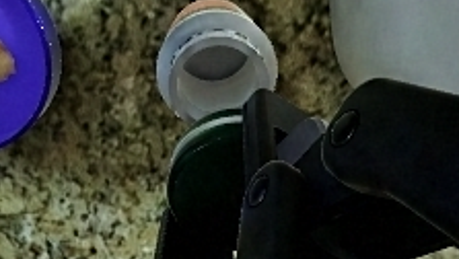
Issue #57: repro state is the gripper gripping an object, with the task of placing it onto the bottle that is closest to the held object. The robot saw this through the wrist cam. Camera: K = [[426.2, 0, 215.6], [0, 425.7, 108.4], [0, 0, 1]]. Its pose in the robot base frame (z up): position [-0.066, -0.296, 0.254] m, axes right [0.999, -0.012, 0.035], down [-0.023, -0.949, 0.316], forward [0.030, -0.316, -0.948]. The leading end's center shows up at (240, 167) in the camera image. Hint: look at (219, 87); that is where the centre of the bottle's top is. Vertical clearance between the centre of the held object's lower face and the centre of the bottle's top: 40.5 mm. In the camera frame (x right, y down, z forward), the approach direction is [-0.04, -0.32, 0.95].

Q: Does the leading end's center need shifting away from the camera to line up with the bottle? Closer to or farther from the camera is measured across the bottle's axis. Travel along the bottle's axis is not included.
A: No
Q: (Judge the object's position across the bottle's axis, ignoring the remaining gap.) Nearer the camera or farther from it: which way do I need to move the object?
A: Nearer the camera.
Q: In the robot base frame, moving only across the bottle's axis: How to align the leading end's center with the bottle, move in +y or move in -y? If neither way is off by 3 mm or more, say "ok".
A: +y
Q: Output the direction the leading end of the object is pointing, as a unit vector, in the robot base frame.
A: [0.08, 0.18, -0.98]
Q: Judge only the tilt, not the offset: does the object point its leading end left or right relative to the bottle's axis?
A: Right
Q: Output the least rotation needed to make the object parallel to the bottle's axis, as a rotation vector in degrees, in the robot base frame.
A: [-10, 5, 0]
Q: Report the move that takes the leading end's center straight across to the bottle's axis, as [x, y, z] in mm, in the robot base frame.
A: [-4.3, 12.8, 0.0]
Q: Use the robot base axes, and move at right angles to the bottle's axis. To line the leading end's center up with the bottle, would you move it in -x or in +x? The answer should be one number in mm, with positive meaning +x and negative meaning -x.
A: -4
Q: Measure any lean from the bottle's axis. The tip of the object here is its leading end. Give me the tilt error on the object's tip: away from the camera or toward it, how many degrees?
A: Toward the camera, 10°
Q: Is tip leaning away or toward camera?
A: toward
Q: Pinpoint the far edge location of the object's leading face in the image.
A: (251, 218)
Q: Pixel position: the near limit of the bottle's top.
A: (209, 36)
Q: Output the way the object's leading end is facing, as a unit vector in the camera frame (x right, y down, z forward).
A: [0.04, -0.48, 0.87]
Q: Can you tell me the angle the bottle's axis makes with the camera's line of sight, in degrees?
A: 16°
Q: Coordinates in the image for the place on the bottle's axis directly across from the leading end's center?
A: (225, 126)
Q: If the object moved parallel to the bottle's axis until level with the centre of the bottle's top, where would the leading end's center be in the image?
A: (231, 119)
